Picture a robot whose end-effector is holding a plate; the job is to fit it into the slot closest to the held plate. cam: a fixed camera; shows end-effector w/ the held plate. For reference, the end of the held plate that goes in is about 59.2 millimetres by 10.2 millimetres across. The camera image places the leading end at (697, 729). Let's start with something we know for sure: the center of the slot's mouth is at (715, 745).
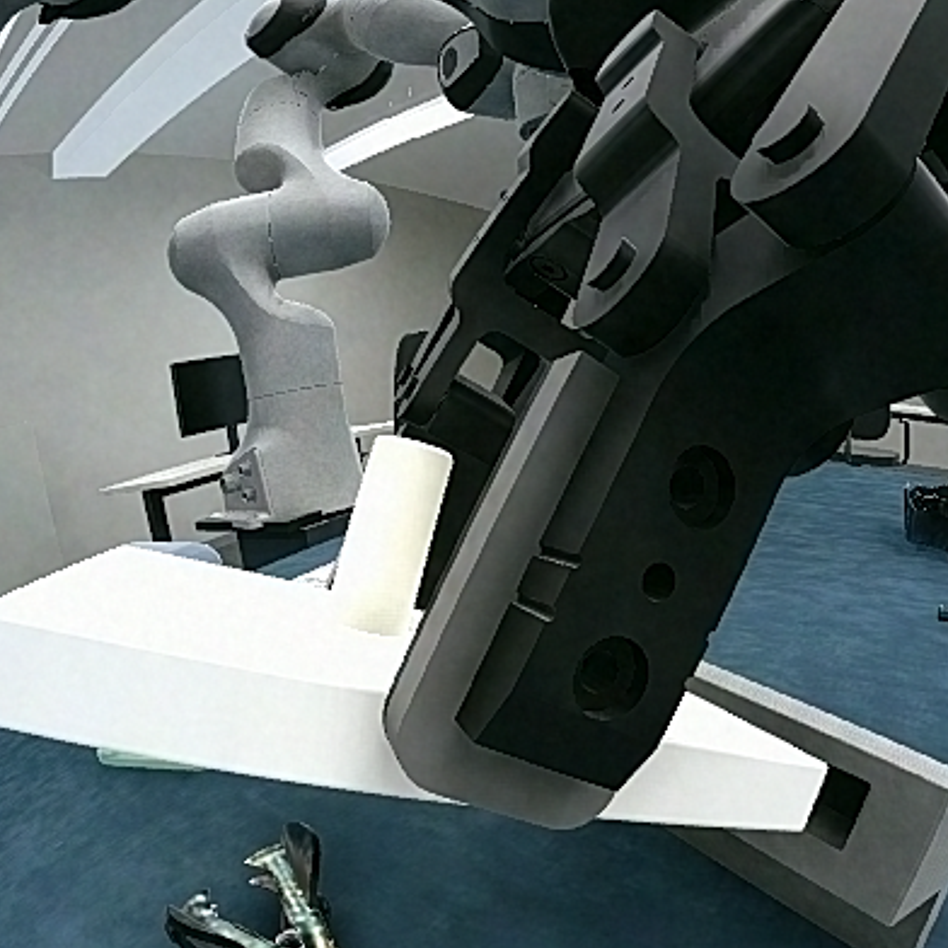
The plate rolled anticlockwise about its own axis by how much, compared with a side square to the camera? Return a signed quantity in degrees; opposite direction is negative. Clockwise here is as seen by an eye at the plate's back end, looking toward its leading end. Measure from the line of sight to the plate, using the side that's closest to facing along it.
-13
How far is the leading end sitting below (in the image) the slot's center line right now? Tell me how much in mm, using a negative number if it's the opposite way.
-3
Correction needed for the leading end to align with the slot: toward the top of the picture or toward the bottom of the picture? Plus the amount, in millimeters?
Down, 3 mm
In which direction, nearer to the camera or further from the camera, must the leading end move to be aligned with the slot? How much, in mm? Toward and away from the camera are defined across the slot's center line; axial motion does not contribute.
Further, 1 mm
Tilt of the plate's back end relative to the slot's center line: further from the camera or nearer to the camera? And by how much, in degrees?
Further, 14°
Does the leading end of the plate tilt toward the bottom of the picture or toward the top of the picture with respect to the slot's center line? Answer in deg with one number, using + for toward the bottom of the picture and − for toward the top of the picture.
4
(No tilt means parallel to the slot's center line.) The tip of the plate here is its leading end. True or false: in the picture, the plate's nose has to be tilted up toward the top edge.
True
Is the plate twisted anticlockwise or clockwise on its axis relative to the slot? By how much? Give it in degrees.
0°
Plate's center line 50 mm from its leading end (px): (420, 675)
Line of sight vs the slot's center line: 33°
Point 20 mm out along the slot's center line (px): (648, 741)
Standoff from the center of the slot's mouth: 7 mm
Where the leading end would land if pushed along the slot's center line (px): (720, 731)
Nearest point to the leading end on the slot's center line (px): (692, 744)
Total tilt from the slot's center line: 14°
